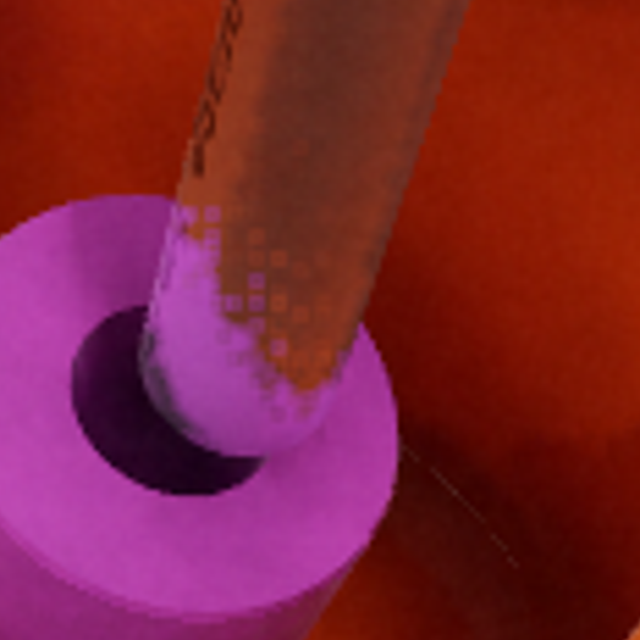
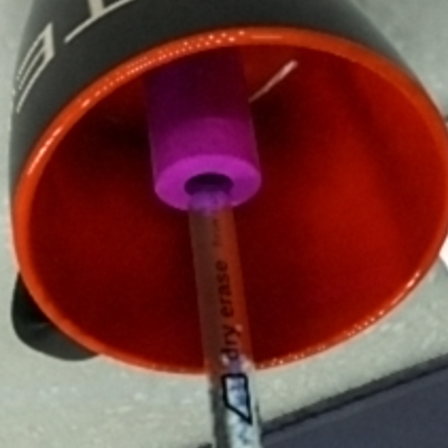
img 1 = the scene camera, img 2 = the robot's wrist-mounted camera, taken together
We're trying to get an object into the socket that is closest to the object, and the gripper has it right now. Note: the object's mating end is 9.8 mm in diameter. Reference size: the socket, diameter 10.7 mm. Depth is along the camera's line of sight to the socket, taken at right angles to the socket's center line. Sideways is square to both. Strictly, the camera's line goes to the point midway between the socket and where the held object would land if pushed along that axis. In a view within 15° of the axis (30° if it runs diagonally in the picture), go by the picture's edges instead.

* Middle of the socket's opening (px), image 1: (175, 399)
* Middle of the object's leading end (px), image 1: (237, 373)
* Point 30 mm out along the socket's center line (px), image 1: (359, 58)
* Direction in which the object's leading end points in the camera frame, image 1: [-0.25, 0.33, 0.91]
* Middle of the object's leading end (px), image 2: (208, 200)
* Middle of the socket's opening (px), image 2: (208, 185)
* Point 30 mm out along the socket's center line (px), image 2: (223, 307)
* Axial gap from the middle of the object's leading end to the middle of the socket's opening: 2.5 mm
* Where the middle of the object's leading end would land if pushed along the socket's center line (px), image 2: (207, 191)
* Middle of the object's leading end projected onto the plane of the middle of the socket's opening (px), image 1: (223, 398)

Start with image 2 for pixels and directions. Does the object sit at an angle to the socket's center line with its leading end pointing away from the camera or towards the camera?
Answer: Away

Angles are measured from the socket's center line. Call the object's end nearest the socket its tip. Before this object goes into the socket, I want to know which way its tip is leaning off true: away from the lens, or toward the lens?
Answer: Away from the lens

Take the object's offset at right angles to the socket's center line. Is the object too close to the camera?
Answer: No.

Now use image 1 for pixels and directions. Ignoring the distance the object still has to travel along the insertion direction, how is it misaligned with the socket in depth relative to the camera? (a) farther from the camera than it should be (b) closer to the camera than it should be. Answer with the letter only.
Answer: a
